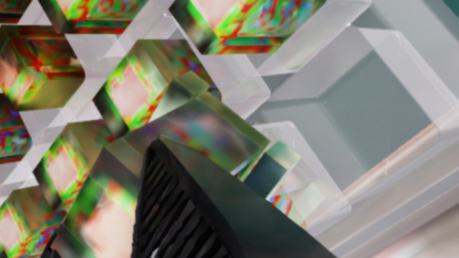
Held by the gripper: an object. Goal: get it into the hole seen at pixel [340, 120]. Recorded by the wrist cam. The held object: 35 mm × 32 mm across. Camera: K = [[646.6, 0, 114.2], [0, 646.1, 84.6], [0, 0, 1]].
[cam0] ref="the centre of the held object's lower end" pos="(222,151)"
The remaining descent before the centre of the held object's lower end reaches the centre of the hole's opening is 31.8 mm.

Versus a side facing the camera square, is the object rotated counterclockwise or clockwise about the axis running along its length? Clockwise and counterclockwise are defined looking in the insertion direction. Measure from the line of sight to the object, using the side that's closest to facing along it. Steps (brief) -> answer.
Across its leading end, its midline runs from (179,115) to (269,189)
Square to the camera, that would run from (189,104) to (257,199)
So it's rolled about 17° counterclockwise
Answer: Counterclockwise
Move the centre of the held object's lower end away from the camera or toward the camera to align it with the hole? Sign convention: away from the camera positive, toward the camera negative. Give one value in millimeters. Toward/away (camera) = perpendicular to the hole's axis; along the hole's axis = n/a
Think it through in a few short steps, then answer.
Leading end at (222,151), hole at (340,120)
Gap along the axis ≈ 31.8 mm
Pushed straight in, it lands at (287,138)
Its miss has a component of 55.5 px away from the camera
Scale that way ≈ 3.07 px/mm
Offset = 55.5 / 3.07 = 18.1 mm
Answer: -18.1
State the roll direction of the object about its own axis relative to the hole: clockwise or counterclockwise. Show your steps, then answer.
Across its leading end, its midline runs from (179,115) to (269,189)
Matched to the hole, that would run from (185,107) to (261,196)
So it's rolled about 12° counterclockwise
Answer: Counterclockwise
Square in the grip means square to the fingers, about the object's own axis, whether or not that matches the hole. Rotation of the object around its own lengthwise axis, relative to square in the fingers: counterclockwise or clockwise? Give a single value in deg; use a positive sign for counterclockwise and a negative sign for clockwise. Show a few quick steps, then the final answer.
Across its leading end, its midline runs from (179,115) to (269,189)
Square in the fingers, that would run from (187,106) to (260,197)
So it's rolled about 14° counterclockwise
Answer: 14
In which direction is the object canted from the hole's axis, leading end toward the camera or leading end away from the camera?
Away
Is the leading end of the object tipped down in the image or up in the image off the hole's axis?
Up
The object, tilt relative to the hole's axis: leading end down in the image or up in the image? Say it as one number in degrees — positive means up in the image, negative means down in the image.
13
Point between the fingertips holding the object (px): (124,181)
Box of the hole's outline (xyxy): [254, 19, 446, 217]
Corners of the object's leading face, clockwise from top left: (200,79), (295,154), (244,221), (160,148)
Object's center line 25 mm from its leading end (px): (175,184)
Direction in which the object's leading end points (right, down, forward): [0.58, -0.24, 0.77]
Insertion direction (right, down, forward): [0.73, -0.05, 0.69]
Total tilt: 15°
